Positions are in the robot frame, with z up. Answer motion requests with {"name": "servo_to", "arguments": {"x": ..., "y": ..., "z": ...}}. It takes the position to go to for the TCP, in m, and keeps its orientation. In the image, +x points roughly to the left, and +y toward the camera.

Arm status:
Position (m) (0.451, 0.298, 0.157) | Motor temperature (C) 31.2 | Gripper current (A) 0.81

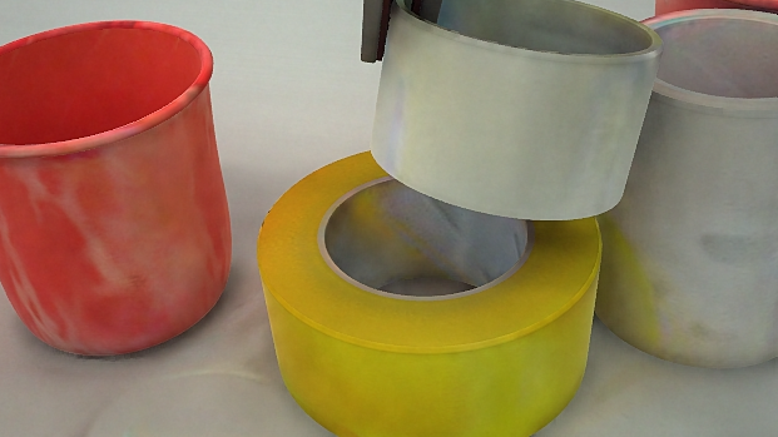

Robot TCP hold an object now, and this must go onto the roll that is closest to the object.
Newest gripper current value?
0.81 A
